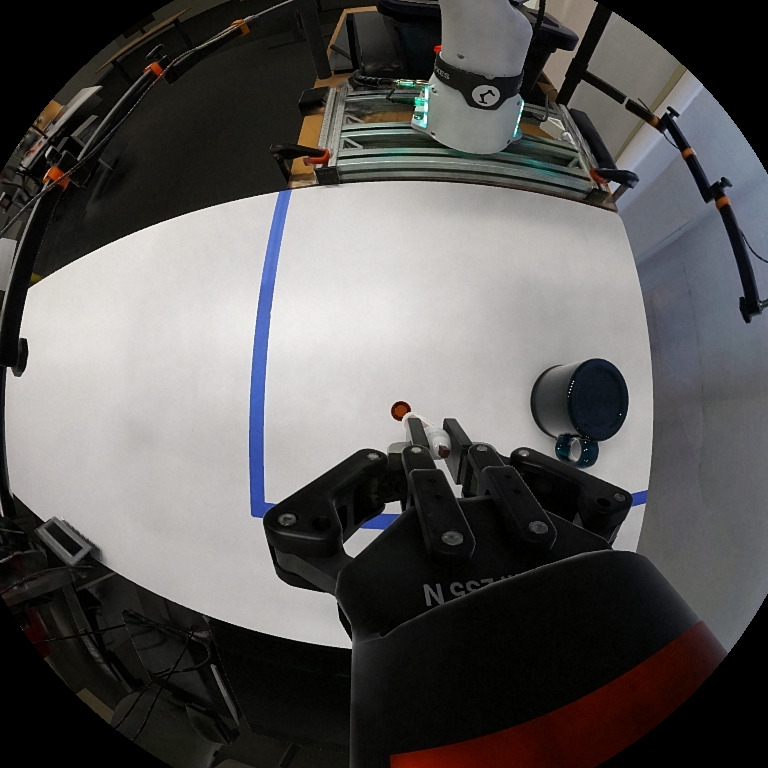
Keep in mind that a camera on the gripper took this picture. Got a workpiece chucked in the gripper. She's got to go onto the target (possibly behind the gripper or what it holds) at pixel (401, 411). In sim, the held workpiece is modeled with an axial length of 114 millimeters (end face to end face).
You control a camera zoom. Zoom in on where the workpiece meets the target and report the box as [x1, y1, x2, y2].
[370, 370, 470, 470]
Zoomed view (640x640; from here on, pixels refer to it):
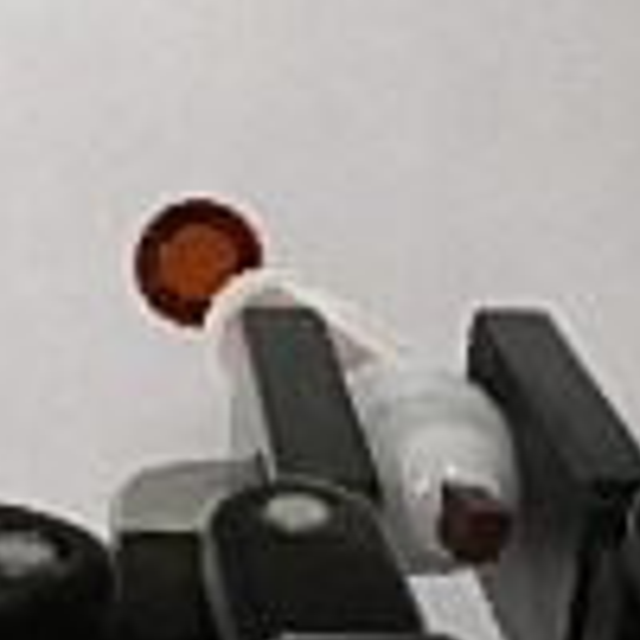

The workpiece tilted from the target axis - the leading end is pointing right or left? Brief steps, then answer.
Leading end at [270, 336]
50 mm back along its center line: [336, 398]
If it were straight, that would be at [288, 360]
The difference has a component of 49.1 px right
At about 9.8 px/mm, that's 49.1 / 9.8 = 5.0 mm
Its back end leans asin(5.0 / 50) = 6° that way, so its leading end points left
Answer: Left

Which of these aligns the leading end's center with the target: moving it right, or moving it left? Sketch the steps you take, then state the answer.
Leading end at [270, 336], target at [198, 264]
Gap along the axis ≈ 15.0 mm
Pushed straight on, it lands at [266, 330]
Its miss has a component of 68.2 px right
Scale that way ≈ 7.39 px/mm
Offset = 68.2 / 7.39 = 9.2 mm
Answer: Left

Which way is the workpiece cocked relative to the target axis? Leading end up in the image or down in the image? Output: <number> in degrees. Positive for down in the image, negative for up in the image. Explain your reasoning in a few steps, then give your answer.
Leading end at [270, 336]
50 mm back along its center line: [336, 398]
If it were straight, that would be at [288, 360]
The difference has a component of 38.8 px down in the image
At about 9.78 px/mm, that's 38.8 / 9.78 = 4.0 mm
Its back end leans asin(4.0 / 50) = 5° that way, so its leading end points up in the image
Answer: -5

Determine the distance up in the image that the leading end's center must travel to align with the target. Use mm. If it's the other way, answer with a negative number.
+9.1

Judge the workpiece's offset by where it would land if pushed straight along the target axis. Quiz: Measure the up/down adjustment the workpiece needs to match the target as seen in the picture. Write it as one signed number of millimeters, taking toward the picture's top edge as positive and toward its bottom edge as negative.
+9.1 mm

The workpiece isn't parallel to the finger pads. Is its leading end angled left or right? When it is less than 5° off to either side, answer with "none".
none

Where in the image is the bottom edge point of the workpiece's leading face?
[270, 403]

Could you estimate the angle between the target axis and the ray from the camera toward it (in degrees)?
1

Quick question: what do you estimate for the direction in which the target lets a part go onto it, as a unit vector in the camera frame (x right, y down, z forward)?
[0.06, 0.08, 1.00]

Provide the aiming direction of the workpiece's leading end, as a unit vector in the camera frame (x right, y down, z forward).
[-0.04, 0.00, 1.00]

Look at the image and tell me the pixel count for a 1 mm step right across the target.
7.4

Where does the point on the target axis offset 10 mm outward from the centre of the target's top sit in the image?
[198, 265]
